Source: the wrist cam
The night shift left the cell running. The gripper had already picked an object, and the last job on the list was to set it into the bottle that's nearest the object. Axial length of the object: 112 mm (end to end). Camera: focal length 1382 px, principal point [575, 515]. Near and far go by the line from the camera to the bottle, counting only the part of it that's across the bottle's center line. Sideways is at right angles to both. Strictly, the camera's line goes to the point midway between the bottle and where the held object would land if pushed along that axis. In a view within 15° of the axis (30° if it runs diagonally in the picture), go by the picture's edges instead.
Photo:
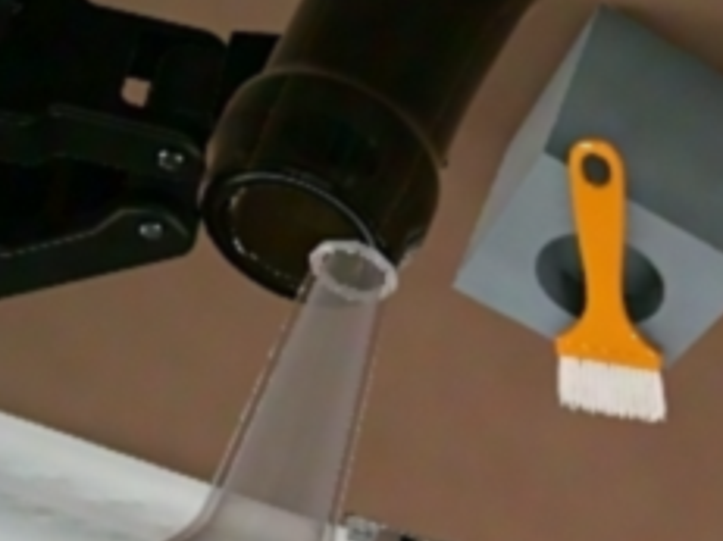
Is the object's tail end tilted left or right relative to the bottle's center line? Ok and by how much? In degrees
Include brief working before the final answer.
Leading end at [355, 266]
30 mm back along its center line: [294, 446]
If it were straight, that would be at [276, 437]
The difference has a component of 19.7 px right
At about 7.92 px/mm, that's 19.7 / 7.92 = 2.5 mm
Its tail end leans asin(2.5 / 30) = 5° that way, so its leading end points left
=> 5° right
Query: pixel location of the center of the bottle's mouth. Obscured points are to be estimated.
[294, 241]
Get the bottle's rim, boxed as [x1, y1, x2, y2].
[226, 188, 362, 290]
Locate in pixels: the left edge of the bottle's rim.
[227, 207]
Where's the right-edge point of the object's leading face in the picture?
[396, 284]
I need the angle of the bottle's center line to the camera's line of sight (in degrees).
54
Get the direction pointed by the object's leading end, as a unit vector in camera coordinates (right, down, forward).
[0.19, -0.86, 0.48]
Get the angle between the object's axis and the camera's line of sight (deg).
54
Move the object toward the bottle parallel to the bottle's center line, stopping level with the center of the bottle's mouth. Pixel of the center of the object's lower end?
[358, 258]
